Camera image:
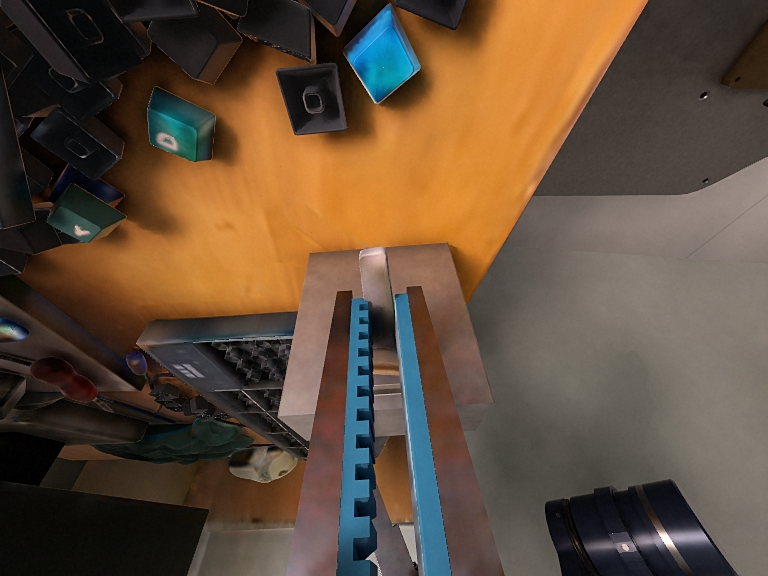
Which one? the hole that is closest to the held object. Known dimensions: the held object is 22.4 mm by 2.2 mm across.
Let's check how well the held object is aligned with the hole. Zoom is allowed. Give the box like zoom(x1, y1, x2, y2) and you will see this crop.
zoom(250, 200, 500, 450)
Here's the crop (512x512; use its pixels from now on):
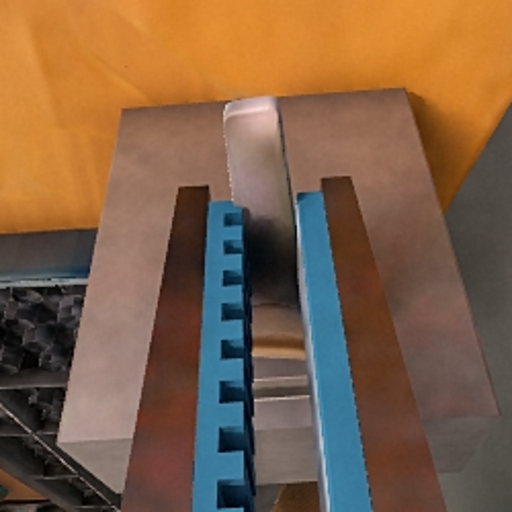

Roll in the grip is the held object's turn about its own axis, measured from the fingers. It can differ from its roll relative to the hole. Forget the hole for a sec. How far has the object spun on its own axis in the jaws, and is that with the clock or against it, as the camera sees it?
6 degrees with the clock

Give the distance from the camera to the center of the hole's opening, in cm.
10.3 cm

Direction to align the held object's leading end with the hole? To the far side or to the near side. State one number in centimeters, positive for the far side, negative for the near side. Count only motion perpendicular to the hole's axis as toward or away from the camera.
-0.5

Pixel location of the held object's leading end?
(282, 354)

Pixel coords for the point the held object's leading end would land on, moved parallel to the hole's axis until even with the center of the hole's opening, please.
(282, 358)

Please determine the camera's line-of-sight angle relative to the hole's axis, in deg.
20

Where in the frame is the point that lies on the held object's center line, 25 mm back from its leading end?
(275, 284)

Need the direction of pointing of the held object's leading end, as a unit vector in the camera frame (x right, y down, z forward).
[0.05, 0.63, 0.77]

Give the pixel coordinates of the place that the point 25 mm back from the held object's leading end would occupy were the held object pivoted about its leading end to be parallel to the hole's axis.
(272, 281)

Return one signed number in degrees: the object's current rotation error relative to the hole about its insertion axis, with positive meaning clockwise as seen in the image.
6

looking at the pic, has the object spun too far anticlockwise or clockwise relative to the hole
clockwise

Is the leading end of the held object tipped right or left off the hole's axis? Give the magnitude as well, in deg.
1° left

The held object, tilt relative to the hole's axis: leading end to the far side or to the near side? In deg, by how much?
1° to the far side

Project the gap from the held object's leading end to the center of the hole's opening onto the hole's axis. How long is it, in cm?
0.2 cm

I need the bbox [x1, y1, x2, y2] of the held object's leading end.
[221, 346, 344, 362]
